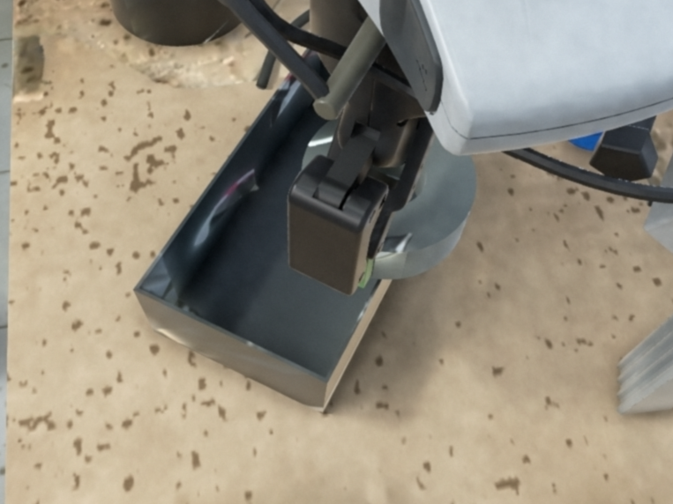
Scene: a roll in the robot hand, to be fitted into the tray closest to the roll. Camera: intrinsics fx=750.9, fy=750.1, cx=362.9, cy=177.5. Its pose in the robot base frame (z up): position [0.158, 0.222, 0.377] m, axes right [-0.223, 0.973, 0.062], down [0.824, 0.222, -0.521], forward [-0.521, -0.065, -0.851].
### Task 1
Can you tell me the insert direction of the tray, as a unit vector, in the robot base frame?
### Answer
[0.00, 0.00, -1.00]

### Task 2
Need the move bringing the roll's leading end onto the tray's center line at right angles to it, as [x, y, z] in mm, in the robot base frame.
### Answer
[-7.0, -32.4, 0.0]

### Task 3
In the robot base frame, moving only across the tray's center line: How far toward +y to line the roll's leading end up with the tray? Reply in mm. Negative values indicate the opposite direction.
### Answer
-32.4

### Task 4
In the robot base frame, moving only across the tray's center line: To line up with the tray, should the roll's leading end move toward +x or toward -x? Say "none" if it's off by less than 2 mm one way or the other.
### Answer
-x

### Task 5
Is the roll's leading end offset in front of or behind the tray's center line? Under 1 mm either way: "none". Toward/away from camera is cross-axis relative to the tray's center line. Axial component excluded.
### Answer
In front

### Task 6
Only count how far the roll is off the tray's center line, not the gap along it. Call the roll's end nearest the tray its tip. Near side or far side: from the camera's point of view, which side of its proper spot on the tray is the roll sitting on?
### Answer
Near side
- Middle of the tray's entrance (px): x=323, y=182
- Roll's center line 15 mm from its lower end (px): x=386, y=188
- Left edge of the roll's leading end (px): x=302, y=195
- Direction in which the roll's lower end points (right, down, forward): [-0.06, 0.53, 0.85]
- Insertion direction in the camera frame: [-0.06, 0.52, 0.85]
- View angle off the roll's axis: 30.3 degrees
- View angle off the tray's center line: 31.1 degrees
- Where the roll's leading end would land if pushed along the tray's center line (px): x=383, y=209
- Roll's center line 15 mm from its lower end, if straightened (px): x=386, y=188
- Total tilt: 0.4 degrees
